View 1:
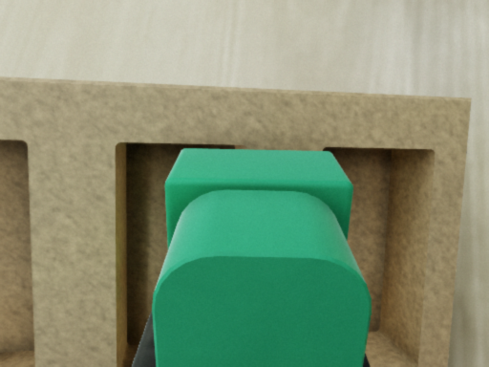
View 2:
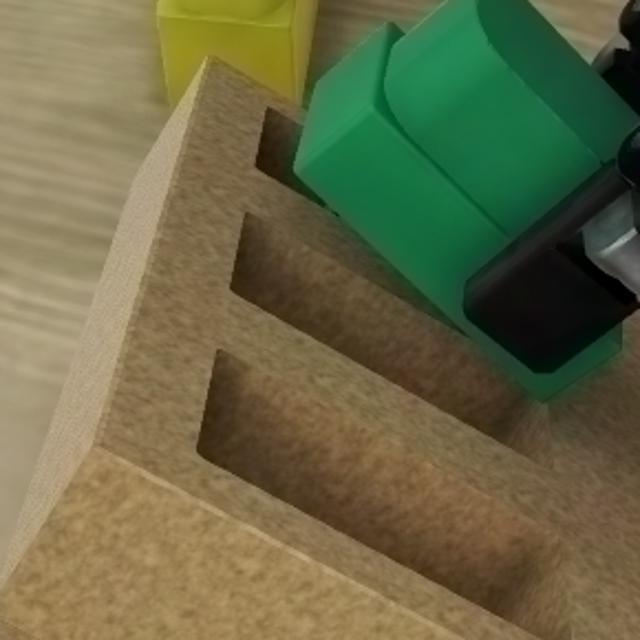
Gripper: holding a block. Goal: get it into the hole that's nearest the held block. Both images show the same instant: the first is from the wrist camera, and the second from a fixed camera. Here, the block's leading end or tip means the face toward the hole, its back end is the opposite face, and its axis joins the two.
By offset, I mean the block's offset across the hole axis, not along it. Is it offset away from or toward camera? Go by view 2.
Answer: Away
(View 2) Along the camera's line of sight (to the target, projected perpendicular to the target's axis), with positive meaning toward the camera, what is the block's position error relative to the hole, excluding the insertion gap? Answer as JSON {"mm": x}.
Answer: {"mm": -15.2}
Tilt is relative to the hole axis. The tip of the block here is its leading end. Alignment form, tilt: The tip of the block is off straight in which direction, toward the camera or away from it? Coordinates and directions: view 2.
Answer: The tip is off straight by 5° away from the camera.
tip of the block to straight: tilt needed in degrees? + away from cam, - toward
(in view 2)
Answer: -5°
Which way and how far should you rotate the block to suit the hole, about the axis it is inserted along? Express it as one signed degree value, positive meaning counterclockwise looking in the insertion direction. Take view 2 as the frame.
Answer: -2°
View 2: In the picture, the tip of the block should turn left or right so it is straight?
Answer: right
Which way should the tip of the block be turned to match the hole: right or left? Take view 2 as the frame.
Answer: Right
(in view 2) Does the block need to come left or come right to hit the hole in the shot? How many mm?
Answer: Right, 5.0 mm
